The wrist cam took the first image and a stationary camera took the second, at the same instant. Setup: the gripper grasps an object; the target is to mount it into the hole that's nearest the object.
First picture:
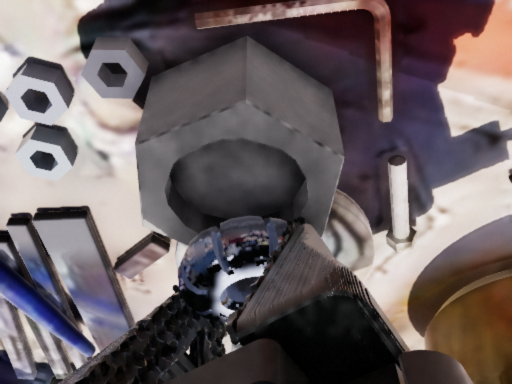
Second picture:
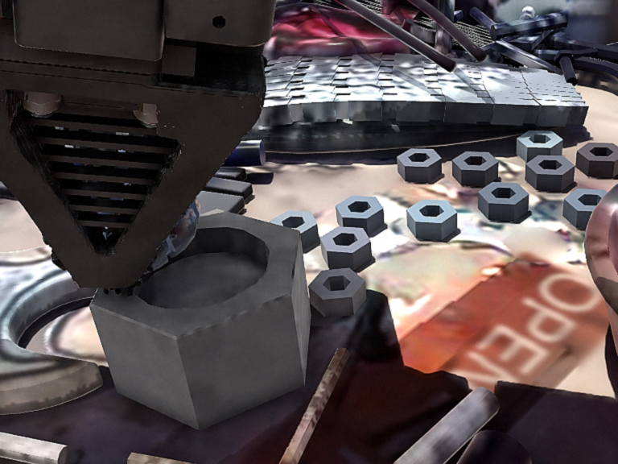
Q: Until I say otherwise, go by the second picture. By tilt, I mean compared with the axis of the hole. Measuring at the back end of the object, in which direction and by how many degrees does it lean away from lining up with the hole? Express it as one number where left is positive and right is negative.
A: +9°
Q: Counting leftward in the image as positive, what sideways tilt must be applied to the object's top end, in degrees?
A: -9°
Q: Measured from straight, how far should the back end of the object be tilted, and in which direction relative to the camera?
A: 5°, away from the camera
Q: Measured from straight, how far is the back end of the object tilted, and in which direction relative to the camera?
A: 5°, toward the camera
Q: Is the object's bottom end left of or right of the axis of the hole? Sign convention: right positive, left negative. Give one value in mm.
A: -14.5
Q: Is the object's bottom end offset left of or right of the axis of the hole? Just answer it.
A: Left
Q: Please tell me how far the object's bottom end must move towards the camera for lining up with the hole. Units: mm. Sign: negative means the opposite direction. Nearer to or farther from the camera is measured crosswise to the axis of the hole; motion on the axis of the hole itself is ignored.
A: 12.3
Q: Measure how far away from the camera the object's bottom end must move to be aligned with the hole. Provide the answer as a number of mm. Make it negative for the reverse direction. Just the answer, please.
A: -12.3
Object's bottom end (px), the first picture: [242, 251]
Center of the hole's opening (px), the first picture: [237, 195]
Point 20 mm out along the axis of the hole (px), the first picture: [235, 249]
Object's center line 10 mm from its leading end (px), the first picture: [248, 278]
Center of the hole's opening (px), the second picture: [199, 264]
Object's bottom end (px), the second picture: [141, 240]
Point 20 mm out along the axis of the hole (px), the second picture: [185, 204]
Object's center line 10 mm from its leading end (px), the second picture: [128, 214]
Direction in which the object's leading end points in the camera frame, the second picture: [0.24, 0.75, 0.61]
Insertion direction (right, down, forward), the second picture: [0.11, 0.84, 0.53]
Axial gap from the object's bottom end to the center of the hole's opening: 5.1 mm
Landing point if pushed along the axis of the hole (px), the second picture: [145, 255]
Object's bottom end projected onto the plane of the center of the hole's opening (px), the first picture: [242, 238]
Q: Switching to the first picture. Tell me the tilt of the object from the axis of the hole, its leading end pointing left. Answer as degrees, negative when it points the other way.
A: 10
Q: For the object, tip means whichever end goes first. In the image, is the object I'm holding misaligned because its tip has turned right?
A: No
